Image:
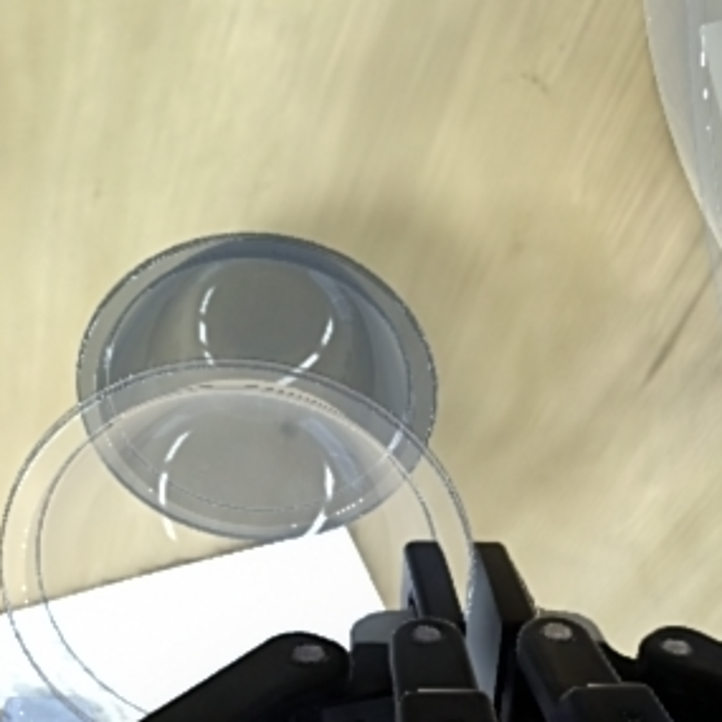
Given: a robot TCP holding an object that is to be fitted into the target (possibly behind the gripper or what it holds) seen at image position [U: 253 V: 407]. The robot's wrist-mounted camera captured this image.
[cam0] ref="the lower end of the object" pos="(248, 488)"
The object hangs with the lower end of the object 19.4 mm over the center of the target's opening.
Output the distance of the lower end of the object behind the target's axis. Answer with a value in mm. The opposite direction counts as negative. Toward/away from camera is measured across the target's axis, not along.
11.7

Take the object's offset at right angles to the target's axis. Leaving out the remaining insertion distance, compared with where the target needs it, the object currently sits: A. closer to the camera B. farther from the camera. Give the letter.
B

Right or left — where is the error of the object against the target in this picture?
Right

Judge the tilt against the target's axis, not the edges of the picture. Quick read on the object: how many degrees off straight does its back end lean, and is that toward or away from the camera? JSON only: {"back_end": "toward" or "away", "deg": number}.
{"back_end": "toward", "deg": 15}
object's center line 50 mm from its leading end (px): (233, 590)
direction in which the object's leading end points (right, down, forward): [0.03, -0.47, 0.88]
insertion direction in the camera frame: [0.05, -0.67, 0.74]
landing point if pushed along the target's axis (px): (254, 443)
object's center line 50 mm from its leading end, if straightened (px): (228, 637)
